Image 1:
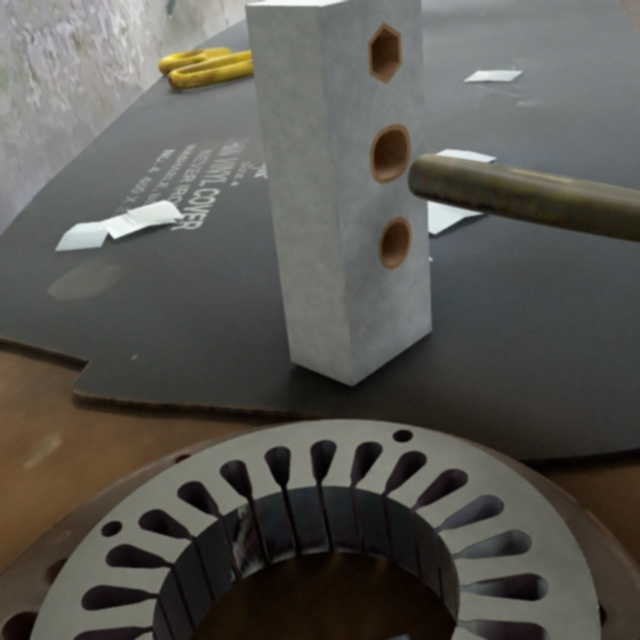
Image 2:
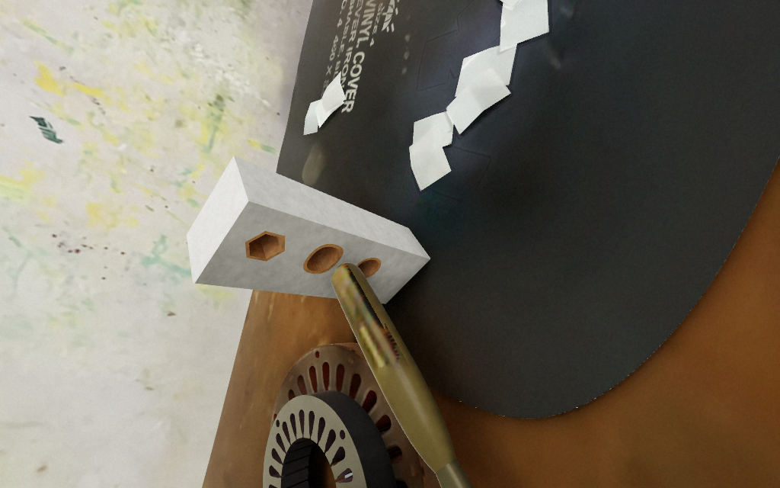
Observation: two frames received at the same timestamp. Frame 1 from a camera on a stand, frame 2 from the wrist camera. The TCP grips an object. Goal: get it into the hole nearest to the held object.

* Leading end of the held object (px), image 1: [416, 174]
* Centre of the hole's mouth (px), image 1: [390, 154]
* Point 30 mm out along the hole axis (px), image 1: [492, 169]
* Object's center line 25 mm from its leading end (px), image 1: [502, 191]
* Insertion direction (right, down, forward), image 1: [-0.73, -0.26, 0.63]
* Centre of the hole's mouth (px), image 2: [323, 259]
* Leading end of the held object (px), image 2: [342, 269]
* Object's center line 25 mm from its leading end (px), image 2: [369, 322]
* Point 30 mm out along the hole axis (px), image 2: [352, 322]
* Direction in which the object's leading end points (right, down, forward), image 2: [-0.46, -0.69, 0.56]
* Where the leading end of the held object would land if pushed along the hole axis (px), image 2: [336, 258]
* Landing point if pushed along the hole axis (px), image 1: [396, 171]
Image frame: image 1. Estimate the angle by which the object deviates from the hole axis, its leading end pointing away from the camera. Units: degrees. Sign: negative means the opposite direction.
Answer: -1
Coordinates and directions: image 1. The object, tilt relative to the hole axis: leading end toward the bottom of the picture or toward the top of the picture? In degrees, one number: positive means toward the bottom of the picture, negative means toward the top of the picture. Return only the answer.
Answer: -1
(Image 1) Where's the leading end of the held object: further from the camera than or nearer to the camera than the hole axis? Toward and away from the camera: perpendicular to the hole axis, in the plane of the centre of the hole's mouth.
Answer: Further
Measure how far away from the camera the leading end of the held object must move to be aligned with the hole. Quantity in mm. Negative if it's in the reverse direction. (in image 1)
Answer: -3.9
